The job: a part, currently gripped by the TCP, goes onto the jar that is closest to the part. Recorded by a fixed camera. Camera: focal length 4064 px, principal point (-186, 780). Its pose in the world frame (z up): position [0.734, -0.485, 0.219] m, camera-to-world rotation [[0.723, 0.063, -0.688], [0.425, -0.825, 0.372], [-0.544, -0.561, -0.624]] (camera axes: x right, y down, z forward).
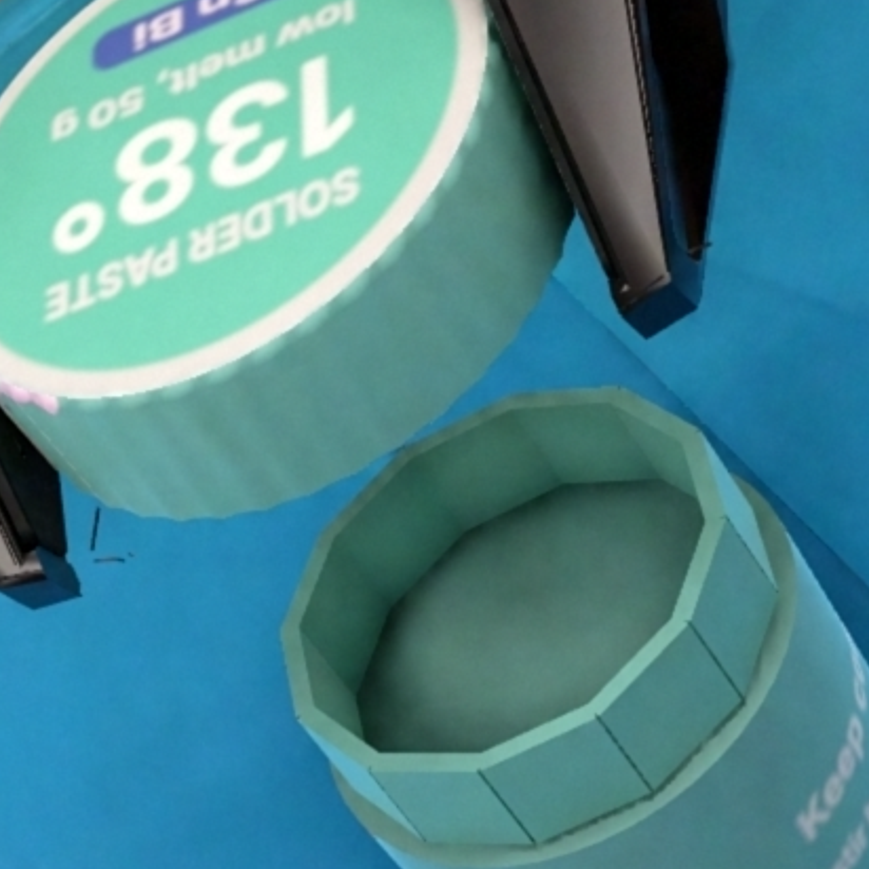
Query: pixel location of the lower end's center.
(296, 269)
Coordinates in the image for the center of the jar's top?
(496, 575)
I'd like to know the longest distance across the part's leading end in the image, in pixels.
631
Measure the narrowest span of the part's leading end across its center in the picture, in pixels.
395
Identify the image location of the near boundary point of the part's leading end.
(421, 437)
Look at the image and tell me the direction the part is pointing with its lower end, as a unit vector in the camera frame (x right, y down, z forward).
[0.54, 0.53, 0.65]
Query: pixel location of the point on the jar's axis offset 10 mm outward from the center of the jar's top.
(428, 484)
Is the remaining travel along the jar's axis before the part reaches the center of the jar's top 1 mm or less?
no
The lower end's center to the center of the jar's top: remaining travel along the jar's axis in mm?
33 mm
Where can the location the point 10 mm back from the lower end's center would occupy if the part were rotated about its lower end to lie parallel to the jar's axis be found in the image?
(217, 161)
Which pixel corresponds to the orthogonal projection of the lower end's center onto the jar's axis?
(264, 262)
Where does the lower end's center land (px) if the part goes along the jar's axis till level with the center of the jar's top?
(527, 584)
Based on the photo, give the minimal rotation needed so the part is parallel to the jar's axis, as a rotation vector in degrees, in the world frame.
[-2, -1, 0]
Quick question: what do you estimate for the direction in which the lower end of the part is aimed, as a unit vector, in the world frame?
[-0.02, 0.03, -1.00]
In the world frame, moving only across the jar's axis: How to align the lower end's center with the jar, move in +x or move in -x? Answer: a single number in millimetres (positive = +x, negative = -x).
-3
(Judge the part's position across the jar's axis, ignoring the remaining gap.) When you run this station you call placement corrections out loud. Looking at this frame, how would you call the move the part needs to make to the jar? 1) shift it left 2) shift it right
1
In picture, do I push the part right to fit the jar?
No
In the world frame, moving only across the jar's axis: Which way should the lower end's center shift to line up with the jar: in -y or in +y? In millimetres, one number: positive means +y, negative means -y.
1
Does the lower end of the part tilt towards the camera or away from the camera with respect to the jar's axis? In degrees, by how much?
2 degrees away
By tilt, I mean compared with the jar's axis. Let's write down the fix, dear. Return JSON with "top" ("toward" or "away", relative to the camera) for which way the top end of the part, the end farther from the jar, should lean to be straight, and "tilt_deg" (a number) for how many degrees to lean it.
{"top": "away", "tilt_deg": 2}
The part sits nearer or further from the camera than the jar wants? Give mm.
Nearer, 2 mm.
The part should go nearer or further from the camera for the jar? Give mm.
Further, 2 mm.
